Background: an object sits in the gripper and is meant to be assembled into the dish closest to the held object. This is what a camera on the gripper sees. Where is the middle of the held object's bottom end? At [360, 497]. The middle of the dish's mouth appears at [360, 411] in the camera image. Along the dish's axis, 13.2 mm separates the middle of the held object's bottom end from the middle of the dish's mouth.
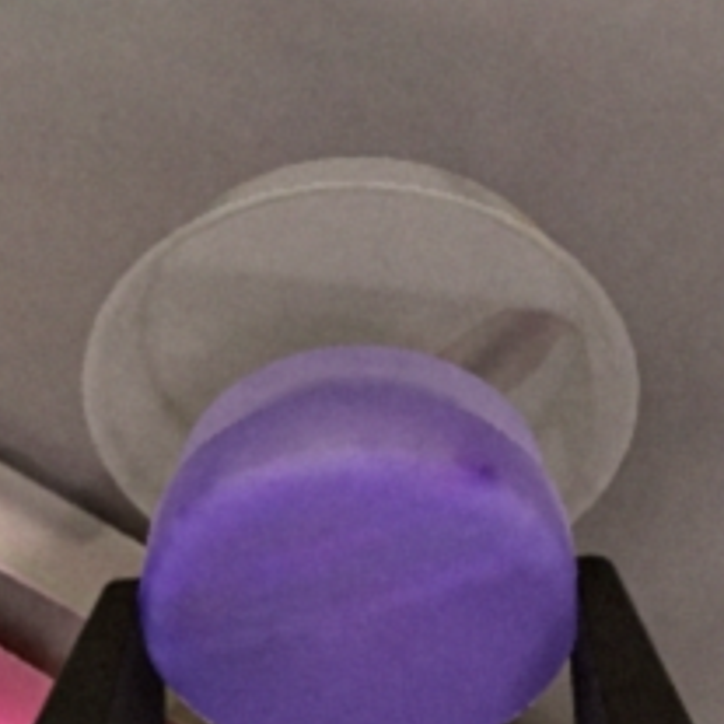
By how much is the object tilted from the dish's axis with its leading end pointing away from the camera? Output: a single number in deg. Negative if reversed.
7
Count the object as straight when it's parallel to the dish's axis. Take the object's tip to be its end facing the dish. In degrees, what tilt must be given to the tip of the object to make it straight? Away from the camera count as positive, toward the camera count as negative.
-7°
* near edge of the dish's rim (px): [366, 193]
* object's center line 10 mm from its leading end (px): [360, 563]
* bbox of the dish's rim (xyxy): [98, 195, 620, 580]
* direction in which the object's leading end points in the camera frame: [0.00, -0.55, 0.84]
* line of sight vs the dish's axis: 43°
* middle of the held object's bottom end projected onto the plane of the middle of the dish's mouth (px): [363, 409]
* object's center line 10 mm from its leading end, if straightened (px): [358, 573]
